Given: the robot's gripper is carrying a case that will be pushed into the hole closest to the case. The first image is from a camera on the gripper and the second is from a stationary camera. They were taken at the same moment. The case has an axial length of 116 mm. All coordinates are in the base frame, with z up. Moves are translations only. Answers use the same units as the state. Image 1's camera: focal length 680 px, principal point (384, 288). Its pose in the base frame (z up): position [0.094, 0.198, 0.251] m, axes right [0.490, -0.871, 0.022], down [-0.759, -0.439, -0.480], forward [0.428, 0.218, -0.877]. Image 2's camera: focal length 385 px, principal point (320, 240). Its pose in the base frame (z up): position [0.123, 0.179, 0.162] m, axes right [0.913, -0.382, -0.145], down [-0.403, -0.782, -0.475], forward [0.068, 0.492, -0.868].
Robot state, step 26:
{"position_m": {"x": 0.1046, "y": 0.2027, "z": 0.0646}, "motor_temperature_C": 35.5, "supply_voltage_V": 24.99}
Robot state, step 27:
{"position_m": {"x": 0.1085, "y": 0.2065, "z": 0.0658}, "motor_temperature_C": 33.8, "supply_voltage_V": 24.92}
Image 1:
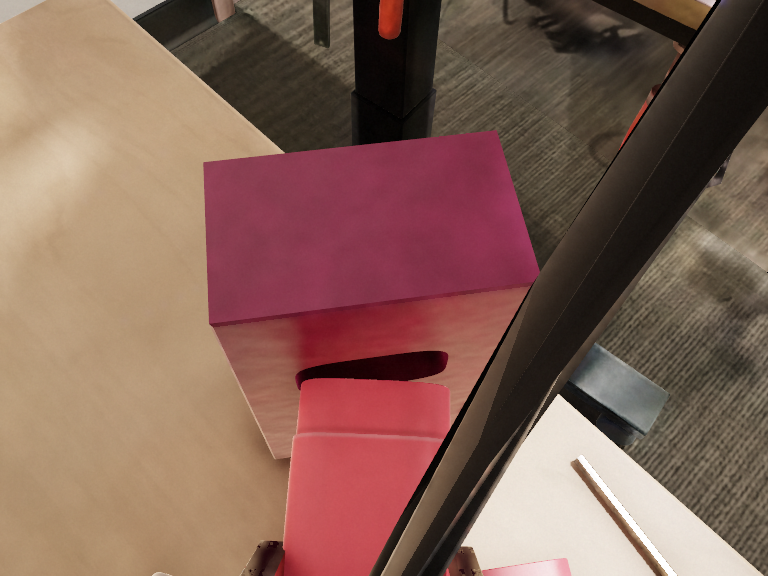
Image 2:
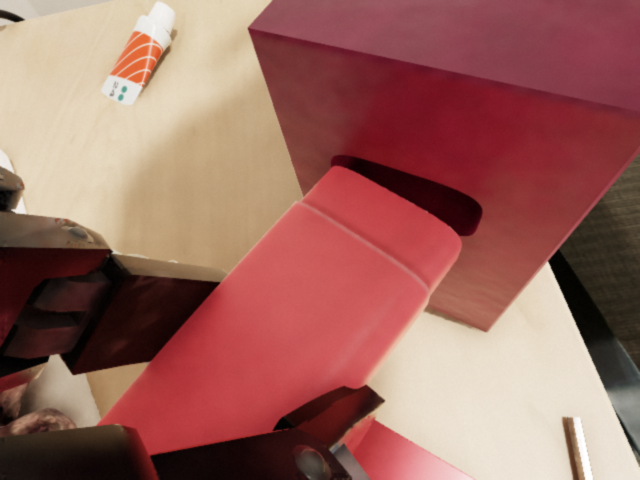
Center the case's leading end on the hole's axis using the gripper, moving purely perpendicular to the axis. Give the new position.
{"x": 0.1085, "y": 0.2065, "z": 0.0657}
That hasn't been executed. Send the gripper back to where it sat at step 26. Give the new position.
{"x": 0.1046, "y": 0.2027, "z": 0.0646}
